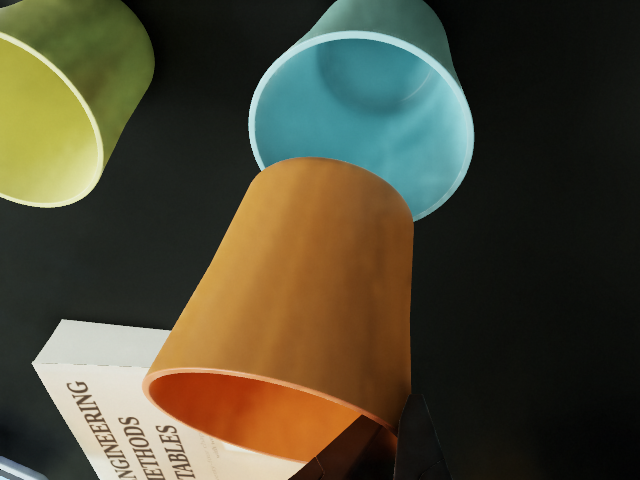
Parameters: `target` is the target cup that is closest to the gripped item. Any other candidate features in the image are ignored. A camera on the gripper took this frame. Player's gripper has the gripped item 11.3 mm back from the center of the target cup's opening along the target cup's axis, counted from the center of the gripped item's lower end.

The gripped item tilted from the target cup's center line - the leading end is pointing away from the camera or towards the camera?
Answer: Towards

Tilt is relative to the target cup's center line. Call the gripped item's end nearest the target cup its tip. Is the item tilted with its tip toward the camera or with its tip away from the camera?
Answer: It's tilted 16.4° with its tip toward the camera.

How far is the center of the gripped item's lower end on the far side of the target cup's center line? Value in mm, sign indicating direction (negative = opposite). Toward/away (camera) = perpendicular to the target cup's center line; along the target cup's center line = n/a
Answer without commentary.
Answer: 21.5

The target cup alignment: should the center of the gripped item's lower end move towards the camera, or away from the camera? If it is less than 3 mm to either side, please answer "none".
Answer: Towards

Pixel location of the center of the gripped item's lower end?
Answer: (331, 206)

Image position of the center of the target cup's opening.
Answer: (357, 142)

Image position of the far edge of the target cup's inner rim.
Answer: (336, 222)

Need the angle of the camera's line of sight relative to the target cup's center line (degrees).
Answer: 31.4

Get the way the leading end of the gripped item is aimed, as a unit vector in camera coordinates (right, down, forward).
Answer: [0.22, -0.82, 0.54]

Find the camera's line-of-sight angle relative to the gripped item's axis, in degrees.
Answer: 54.3

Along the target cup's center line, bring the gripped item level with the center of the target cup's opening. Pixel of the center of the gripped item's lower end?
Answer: (336, 189)

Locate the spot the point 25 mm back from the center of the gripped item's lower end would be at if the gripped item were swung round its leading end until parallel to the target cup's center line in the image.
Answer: (319, 252)
